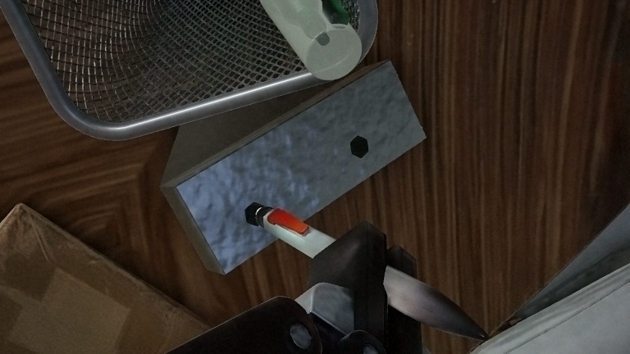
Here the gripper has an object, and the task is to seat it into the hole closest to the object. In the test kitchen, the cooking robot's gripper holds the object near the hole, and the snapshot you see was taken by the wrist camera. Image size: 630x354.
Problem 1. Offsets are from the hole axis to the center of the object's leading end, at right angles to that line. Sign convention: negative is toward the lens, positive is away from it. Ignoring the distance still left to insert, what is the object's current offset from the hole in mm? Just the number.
-2

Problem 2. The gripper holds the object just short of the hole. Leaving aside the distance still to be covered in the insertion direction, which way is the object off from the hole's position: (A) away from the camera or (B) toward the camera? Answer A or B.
B

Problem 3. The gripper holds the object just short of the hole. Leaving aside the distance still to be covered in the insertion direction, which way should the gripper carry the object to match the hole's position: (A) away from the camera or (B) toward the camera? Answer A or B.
A

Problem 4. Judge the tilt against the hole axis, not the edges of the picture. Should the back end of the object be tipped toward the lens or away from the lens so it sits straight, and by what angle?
Away from the lens, 5°

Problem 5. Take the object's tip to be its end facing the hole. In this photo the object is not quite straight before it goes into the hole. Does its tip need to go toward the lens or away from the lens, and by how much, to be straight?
Toward the lens, 5°

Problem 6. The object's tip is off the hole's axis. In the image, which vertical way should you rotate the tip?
Down
